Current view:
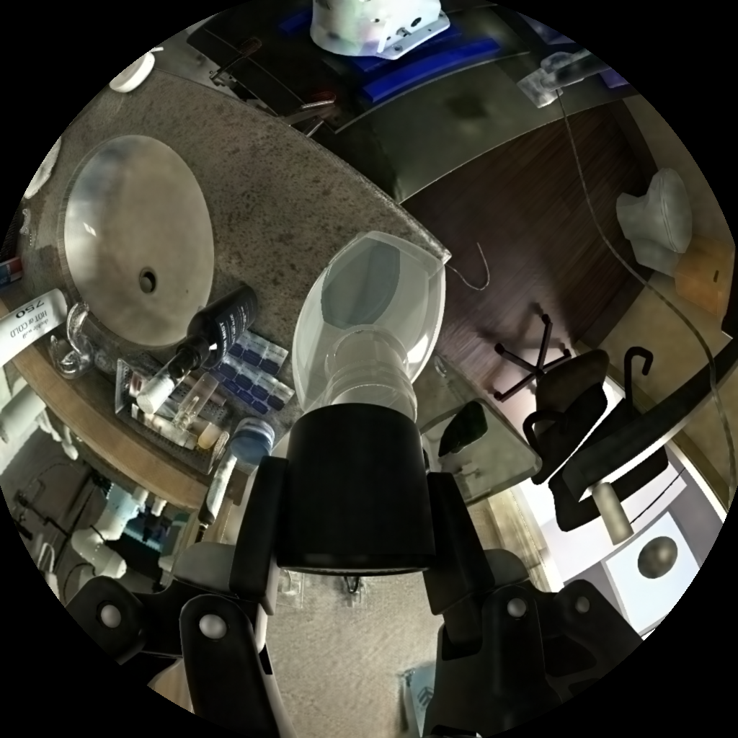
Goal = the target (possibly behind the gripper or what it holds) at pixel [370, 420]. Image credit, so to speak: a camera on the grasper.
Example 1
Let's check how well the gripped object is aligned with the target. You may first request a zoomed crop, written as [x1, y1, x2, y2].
[220, 290, 550, 620]
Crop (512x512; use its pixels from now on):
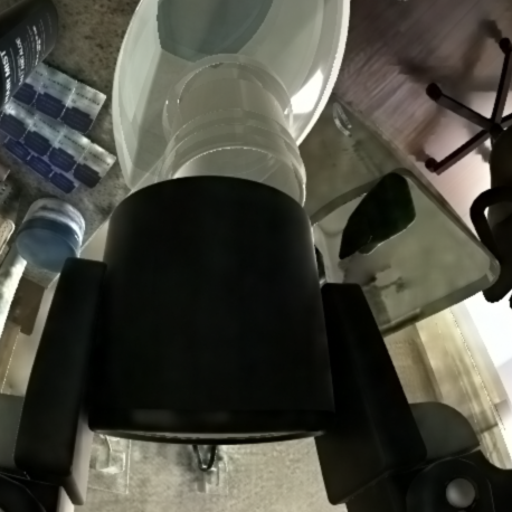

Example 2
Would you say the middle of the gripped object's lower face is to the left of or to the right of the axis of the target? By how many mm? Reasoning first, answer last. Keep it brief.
Leading end at x=209, y=237, target at x=234, y=203
Gap along the axis ≈ 13.5 mm
Pushed straight on, it lands at x=208, y=194
Its miss has a component of 24.9 px left
Scale that way ≈ 4.29 px/mm
Offset = 24.9 / 4.29 = 5.8 mm
=> Left, 5.8 mm

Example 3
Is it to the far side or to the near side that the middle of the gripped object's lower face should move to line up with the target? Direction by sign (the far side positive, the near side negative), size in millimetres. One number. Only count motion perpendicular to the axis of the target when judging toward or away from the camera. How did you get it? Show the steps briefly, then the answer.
Leading end at x=209, y=237, target at x=234, y=203
Gap along the axis ≈ 13.5 mm
Pushed straight on, it lands at x=208, y=194
Its miss has a component of 10.1 px to the near side
Scale that way ≈ 3.21 px/mm
Offset = 10.1 / 3.21 = 3.1 mm
=> 3.1

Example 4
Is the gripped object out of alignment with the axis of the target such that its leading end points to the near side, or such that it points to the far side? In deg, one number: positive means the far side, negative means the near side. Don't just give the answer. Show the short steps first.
Leading end at x=209, y=237
30 mm back along its center line: x=209, y=381
If it were straight, that would be at x=213, y=369
The difference has a component of 15.5 px to the far side
At about 2.4 px/mm, that's 15.5 / 2.4 = 6.5 mm
Its tail end leans asin(6.5 / 30) = 13° that way, so its leading end points to the near side
=> -13

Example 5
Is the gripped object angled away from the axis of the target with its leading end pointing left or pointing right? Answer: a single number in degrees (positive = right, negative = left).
2

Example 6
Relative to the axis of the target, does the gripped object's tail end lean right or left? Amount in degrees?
Left, 2°

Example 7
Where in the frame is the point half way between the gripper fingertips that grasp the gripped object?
x=208, y=302

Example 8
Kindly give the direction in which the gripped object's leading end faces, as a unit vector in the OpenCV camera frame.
[-0.02, -0.68, 0.73]

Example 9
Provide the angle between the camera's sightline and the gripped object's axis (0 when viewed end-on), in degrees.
59°
